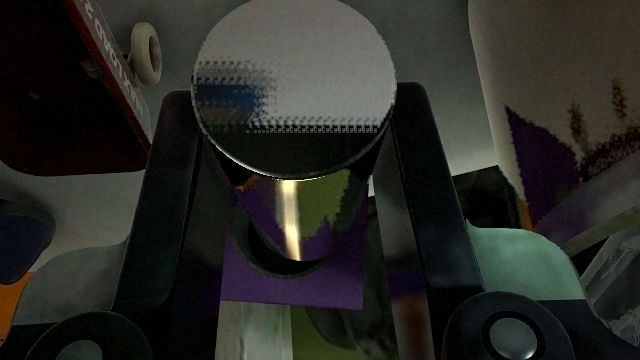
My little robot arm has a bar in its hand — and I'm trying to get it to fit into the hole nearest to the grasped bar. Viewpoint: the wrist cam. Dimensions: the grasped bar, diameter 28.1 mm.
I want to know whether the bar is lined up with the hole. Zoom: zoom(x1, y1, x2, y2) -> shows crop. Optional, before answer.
zoom(100, 40, 420, 360)
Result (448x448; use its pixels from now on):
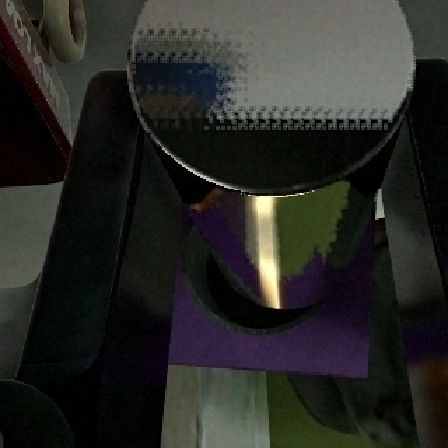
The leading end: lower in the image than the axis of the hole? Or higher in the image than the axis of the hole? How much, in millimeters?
0.8 mm higher
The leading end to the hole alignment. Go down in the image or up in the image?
Down
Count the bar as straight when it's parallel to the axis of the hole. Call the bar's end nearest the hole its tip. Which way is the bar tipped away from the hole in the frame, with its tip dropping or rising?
dropping
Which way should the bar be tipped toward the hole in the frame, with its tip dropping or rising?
rising
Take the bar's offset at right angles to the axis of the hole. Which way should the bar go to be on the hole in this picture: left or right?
left
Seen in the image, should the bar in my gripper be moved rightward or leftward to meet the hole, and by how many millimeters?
Leftward, 6.1 mm
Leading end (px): [285, 236]
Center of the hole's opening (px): [260, 254]
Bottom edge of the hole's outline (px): [259, 328]
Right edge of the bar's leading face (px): [358, 236]
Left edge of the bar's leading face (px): [212, 236]
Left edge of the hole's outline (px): [186, 253]
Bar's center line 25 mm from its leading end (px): [283, 202]
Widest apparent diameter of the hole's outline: 148 px
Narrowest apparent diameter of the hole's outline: 145 px
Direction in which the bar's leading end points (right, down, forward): [-0.01, 0.27, 0.96]
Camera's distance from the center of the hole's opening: 17.2 cm
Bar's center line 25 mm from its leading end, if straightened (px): [282, 215]
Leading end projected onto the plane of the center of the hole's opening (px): [287, 250]
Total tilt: 4.8°
